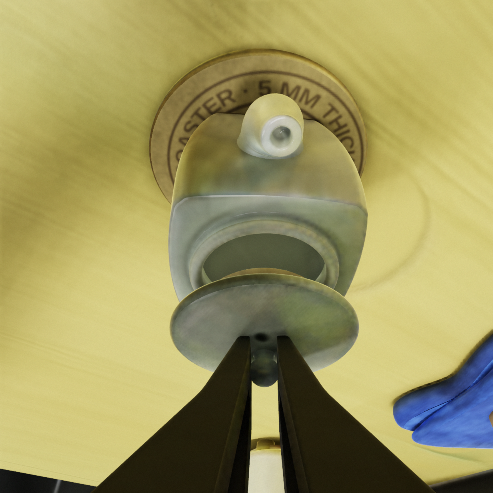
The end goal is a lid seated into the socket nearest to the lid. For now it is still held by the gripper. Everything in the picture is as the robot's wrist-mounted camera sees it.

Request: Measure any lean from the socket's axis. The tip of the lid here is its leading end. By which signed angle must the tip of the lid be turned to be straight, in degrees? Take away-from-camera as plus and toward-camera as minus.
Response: +2.0°

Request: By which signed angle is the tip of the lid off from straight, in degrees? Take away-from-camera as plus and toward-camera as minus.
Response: -2.0°

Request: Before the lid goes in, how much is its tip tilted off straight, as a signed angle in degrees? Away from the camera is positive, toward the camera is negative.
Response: -2.0°

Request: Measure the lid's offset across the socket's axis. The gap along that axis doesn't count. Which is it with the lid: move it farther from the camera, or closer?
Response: Move it closer to the camera, 3.2 mm.

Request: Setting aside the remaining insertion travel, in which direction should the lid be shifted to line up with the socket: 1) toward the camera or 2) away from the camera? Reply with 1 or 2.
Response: 1

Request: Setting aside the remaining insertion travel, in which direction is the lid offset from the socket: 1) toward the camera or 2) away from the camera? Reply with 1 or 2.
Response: 2

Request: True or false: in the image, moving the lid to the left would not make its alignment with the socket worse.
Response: False

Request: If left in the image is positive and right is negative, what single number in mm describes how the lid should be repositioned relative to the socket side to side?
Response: -0.6 mm
